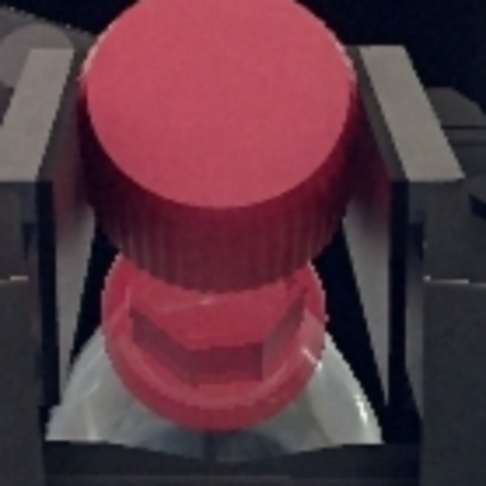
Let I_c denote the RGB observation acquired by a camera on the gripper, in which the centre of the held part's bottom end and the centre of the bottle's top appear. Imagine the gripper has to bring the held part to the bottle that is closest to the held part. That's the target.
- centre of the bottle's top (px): [214, 258]
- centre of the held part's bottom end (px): [218, 161]
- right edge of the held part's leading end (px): [354, 164]
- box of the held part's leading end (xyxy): [83, 46, 354, 294]
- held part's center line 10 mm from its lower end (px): [217, 115]
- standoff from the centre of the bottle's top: 34 mm
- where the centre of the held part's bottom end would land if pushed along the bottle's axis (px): [216, 292]
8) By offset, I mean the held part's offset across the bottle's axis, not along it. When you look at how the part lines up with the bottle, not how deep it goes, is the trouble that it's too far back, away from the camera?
No
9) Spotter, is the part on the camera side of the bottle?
Yes
